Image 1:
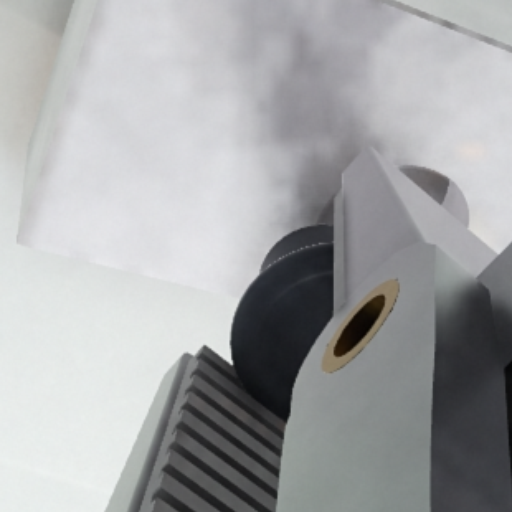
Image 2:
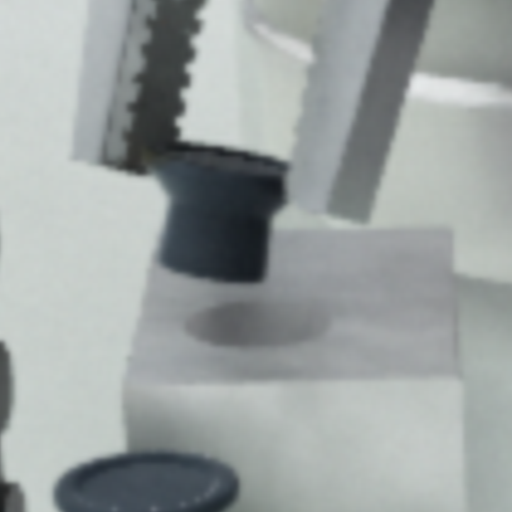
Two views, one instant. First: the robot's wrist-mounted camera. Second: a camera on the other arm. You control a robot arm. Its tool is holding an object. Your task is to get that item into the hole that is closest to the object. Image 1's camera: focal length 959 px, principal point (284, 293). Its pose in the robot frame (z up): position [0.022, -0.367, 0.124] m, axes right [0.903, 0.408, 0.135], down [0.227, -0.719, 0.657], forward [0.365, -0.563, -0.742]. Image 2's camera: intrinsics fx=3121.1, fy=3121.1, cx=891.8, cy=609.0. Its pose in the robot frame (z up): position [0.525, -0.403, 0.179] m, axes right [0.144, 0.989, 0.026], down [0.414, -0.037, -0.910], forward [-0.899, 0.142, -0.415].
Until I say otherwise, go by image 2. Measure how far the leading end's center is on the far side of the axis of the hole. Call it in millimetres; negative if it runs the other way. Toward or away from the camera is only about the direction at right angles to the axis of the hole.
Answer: 9.1
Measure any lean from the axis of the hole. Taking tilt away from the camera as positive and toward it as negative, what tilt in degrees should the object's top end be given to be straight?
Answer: -8°
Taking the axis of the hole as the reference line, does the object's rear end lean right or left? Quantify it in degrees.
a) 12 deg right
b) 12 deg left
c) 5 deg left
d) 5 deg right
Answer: a
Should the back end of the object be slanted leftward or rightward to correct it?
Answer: It should be slanted leftward.
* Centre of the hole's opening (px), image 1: (391, 231)
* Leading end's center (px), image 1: (319, 279)
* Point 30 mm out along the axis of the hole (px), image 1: (449, 393)
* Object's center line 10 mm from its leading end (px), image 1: (328, 315)
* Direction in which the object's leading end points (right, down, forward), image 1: [-0.08, -0.46, 0.88]
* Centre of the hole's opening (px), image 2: (258, 323)
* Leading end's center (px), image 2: (210, 271)
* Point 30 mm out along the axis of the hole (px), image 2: (246, 125)
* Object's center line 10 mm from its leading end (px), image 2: (220, 205)
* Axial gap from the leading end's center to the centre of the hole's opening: 5.4 mm
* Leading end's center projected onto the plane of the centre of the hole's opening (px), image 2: (213, 305)
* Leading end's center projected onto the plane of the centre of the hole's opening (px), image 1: (312, 254)
